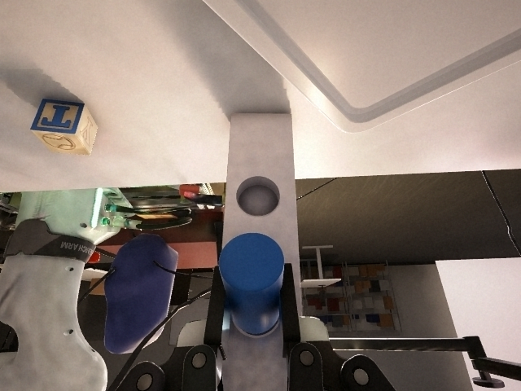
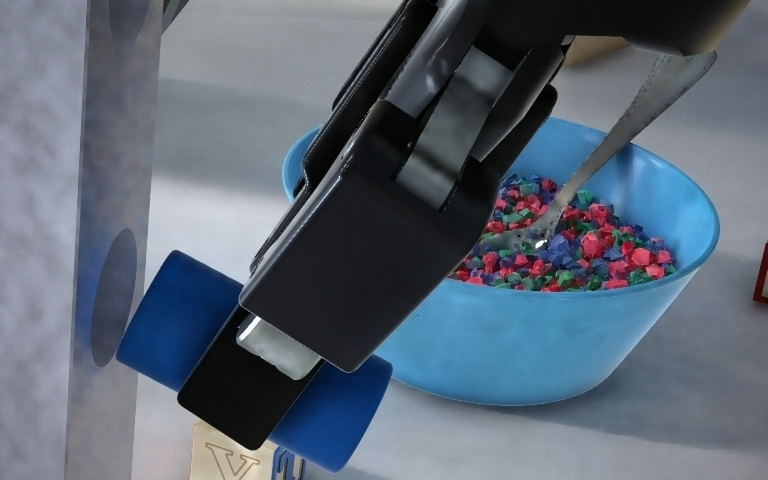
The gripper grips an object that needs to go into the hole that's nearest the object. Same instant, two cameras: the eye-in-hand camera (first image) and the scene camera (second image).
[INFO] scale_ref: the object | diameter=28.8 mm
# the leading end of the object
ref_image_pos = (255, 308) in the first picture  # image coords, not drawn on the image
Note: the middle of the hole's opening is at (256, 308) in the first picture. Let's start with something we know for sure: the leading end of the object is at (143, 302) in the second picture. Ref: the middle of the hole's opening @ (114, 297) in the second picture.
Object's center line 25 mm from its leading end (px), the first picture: (254, 290)
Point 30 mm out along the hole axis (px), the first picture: (255, 308)
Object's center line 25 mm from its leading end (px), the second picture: (240, 354)
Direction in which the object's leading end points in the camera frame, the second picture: [-0.88, -0.47, -0.05]
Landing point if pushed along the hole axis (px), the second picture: (115, 297)
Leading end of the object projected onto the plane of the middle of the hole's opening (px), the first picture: (255, 308)
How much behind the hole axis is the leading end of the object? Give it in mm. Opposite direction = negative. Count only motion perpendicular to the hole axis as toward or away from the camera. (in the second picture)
0.5
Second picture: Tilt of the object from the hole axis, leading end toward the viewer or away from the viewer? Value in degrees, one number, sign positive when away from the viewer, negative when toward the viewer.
-10.9
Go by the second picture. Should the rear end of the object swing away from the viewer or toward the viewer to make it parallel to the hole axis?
Toward
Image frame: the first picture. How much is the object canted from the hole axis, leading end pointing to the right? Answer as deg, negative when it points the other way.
1.1
